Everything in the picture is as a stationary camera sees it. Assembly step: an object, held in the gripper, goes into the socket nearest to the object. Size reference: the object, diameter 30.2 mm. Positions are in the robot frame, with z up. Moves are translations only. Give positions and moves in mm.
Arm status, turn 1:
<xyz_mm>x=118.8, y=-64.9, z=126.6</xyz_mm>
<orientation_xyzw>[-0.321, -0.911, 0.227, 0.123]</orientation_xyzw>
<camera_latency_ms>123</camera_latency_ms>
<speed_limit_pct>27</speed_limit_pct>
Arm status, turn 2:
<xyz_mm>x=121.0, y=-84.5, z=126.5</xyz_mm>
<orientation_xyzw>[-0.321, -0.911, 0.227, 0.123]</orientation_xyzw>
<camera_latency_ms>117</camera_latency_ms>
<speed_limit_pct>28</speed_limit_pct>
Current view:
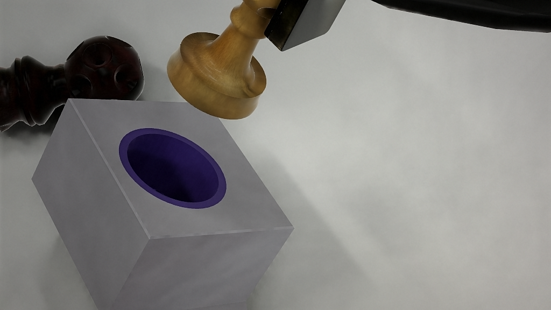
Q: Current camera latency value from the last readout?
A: 117 ms
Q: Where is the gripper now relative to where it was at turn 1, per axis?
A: x=2.2, y=-19.6, z=-0.1
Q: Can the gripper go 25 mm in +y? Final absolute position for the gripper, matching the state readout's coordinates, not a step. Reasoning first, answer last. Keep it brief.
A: Now at x=121.0, y=-84.5, z=126.5
Move by x=0.0, y=25.0, z=0.0
x: 121.0 + 0.0 = 121.0
y: -84.5 + 25.0 = -59.5
z: 126.5 + 0.0 = 126.5
=> x=121.0, y=-59.5, z=126.5
